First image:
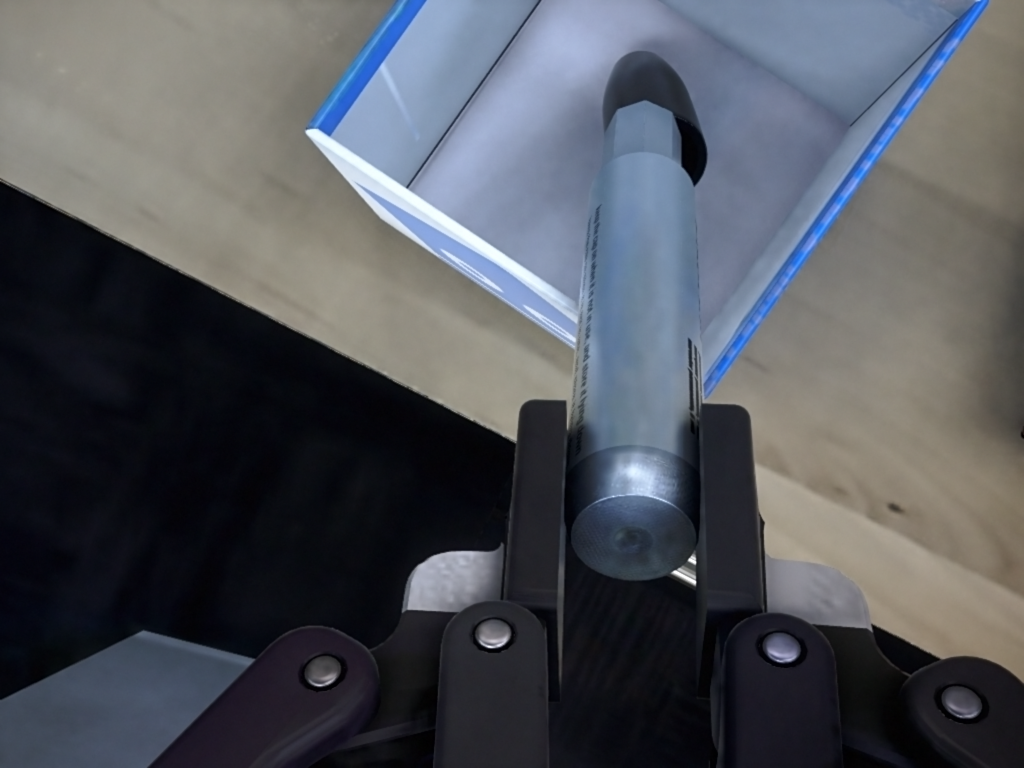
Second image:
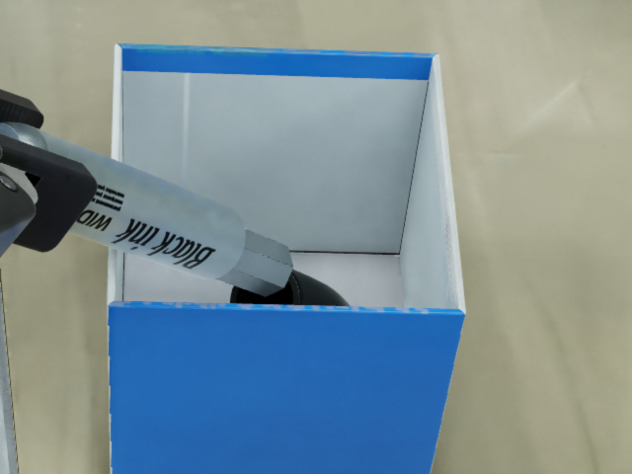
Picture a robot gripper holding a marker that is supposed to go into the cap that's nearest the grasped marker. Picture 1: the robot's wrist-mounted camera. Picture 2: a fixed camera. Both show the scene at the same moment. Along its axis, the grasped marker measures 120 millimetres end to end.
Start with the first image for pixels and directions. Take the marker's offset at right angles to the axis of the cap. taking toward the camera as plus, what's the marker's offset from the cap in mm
+9 mm
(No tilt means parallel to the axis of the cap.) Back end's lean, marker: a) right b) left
b
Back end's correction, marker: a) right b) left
a
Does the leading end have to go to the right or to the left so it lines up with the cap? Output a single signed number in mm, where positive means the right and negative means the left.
2
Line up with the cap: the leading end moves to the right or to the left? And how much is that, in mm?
right, 2 mm
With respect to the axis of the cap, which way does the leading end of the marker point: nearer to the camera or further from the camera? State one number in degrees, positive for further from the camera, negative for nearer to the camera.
-2.2
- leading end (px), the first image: (642, 135)
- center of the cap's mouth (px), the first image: (657, 160)
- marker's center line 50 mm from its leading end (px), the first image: (638, 264)
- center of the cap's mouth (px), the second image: (264, 300)
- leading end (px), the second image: (268, 267)
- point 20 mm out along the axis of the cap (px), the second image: (231, 287)
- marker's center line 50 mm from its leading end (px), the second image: (163, 228)
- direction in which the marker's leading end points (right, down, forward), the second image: [0.52, 0.21, 0.83]
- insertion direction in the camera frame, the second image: [0.42, 0.20, 0.88]
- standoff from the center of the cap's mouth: 4 mm
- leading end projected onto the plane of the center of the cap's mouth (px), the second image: (274, 270)
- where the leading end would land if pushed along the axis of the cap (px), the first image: (641, 127)
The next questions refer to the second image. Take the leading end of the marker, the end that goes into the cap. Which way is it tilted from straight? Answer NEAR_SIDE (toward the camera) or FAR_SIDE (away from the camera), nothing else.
NEAR_SIDE
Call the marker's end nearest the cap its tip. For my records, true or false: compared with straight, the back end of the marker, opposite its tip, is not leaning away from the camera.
False
